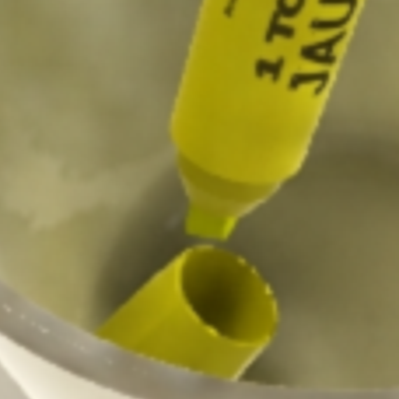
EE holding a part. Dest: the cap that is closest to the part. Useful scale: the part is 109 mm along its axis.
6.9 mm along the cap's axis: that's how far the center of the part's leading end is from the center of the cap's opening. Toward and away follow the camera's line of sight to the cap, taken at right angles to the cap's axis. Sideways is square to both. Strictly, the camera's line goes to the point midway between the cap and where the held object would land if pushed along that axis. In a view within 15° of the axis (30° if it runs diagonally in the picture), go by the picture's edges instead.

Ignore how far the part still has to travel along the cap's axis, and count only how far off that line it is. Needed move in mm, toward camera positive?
-4.4 mm
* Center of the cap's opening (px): (228, 295)
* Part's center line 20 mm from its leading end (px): (242, 110)
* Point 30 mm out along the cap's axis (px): (371, 154)
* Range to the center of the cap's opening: 16.5 cm
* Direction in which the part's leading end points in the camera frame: [-0.35, 0.76, 0.55]
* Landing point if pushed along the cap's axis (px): (170, 270)
